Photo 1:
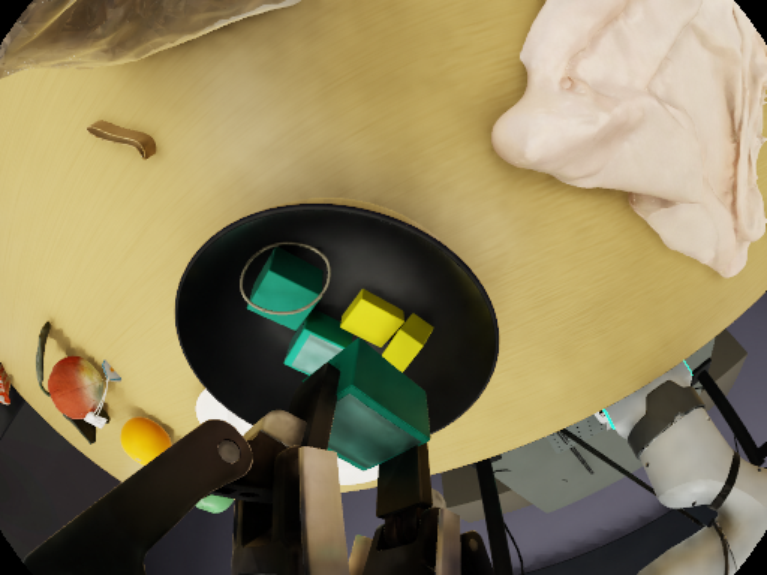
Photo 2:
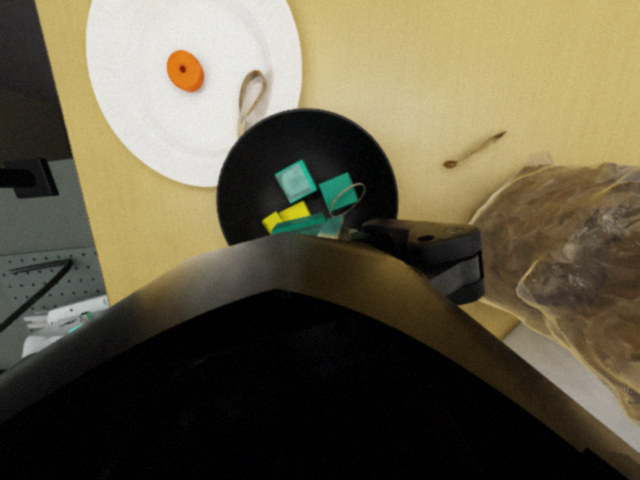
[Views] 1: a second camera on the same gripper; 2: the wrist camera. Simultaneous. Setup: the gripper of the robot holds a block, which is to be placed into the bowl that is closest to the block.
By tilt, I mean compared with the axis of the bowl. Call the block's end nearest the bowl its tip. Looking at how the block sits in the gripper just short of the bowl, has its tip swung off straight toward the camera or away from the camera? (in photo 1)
Its tip has swung 5° away from the camera.
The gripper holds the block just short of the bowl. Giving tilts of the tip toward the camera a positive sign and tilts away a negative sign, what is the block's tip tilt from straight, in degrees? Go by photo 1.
-5°
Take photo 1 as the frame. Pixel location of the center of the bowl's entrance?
[328, 372]
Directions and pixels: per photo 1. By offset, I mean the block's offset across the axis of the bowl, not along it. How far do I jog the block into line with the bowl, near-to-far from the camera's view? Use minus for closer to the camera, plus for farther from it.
+14.7 mm
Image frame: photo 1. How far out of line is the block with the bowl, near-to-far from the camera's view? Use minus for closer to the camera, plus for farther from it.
-14.7 mm
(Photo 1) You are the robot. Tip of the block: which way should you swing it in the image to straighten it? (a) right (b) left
b
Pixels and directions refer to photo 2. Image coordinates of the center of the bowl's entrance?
[305, 210]
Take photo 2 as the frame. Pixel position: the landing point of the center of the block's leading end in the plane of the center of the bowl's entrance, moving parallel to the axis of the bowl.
[306, 233]
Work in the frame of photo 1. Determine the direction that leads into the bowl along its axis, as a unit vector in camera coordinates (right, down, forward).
[0.00, -0.53, 0.85]
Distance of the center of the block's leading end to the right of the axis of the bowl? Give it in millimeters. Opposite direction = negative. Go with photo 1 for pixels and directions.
16.8
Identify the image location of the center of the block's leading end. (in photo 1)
[363, 387]
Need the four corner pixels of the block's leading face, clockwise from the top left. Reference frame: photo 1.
[301, 380], [359, 335], [426, 391], [367, 425]
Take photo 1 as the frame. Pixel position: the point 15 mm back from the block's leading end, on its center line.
[361, 413]
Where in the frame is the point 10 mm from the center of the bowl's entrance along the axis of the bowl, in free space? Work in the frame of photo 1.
[326, 387]
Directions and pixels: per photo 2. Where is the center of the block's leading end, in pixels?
[304, 237]
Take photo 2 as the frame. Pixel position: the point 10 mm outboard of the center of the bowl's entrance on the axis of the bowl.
[304, 211]
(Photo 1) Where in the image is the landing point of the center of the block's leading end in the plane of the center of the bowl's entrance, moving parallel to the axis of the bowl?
[365, 356]
